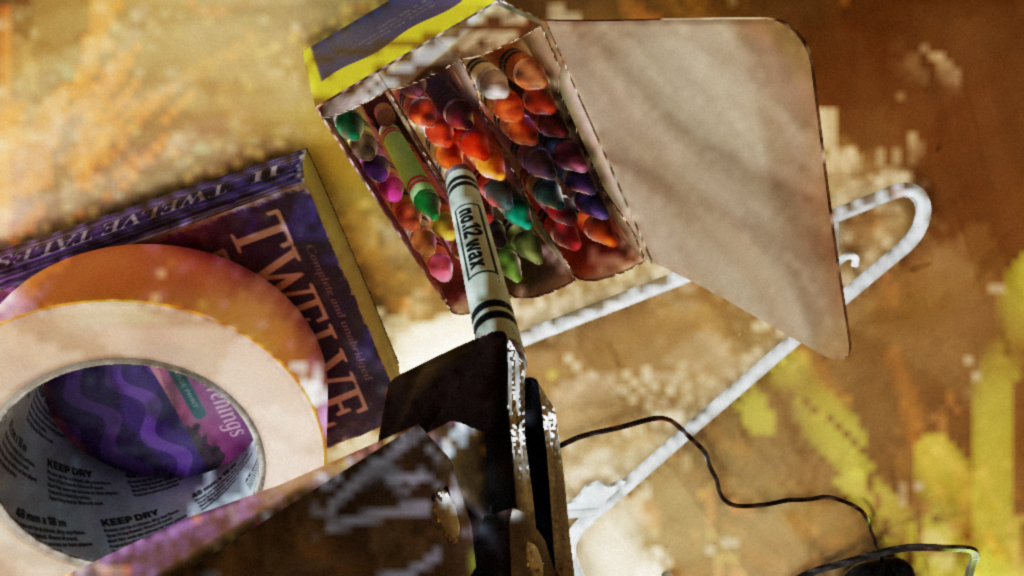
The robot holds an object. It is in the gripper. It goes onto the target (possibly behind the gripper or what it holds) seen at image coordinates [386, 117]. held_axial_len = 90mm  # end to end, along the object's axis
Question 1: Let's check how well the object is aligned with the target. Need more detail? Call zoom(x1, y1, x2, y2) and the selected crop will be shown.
zoom(320, 20, 560, 260)
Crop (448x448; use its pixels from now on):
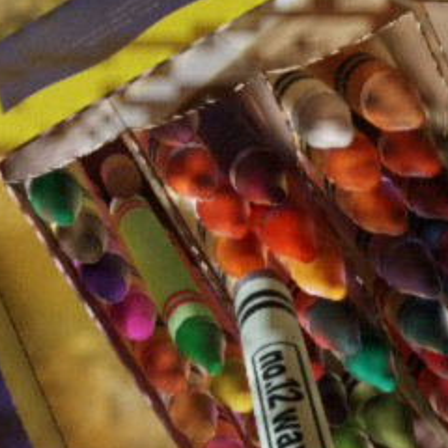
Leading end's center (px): [260, 293]
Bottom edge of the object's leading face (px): [261, 318]
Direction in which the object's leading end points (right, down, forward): [-0.15, -0.51, 0.84]
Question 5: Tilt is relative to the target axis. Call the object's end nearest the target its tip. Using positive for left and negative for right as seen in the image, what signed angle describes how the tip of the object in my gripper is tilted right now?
-8°
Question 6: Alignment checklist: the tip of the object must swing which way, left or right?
left
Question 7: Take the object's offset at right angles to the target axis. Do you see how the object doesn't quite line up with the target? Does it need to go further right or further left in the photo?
It needs to go further left.
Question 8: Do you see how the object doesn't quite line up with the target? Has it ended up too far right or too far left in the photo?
It's ended up too far right.
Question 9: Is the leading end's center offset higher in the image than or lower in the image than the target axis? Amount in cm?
Higher, 0.91 cm
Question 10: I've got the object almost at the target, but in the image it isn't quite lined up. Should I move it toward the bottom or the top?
bottom
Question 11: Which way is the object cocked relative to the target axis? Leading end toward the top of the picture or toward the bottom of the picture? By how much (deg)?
Up, 3°
